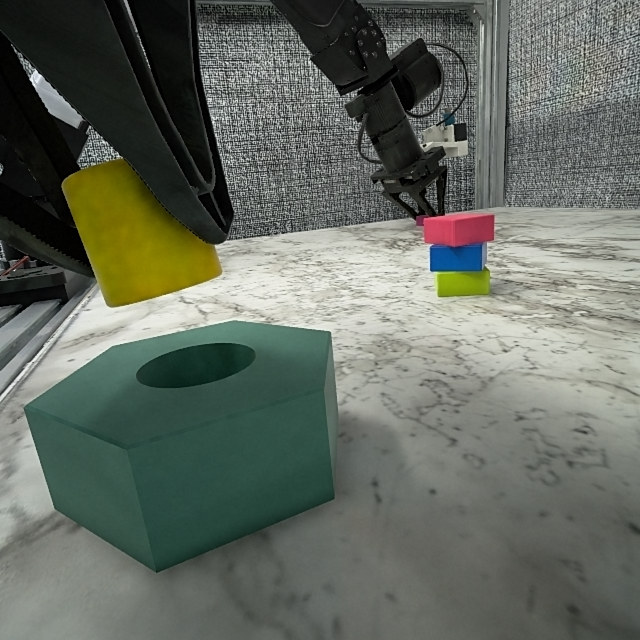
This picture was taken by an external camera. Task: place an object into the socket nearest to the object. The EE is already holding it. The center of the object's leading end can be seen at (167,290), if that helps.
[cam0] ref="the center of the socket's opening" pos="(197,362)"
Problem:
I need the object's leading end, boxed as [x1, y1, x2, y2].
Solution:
[107, 274, 223, 309]
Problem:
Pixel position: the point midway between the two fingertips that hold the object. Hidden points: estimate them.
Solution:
(166,245)
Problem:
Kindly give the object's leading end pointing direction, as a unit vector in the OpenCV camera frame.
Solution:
[0.26, 0.94, 0.21]
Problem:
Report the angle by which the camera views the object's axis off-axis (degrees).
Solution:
87
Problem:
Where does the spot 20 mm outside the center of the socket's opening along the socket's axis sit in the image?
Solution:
(184,290)
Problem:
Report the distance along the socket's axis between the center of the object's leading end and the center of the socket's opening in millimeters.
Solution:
20 mm
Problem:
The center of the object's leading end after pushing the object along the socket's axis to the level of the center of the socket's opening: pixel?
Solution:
(181,362)
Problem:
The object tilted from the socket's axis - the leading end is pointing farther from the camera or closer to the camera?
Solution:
closer
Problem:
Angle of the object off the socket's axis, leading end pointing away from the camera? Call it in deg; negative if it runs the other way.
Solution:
-7
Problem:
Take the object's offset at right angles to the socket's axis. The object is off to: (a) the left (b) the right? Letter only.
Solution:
a
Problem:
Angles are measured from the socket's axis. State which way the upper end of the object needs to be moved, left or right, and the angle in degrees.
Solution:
Right, 8 degrees
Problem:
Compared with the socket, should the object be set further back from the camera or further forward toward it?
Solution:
Further forward
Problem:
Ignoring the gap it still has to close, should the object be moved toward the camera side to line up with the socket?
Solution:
Yes
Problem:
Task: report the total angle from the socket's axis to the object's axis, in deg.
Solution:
11
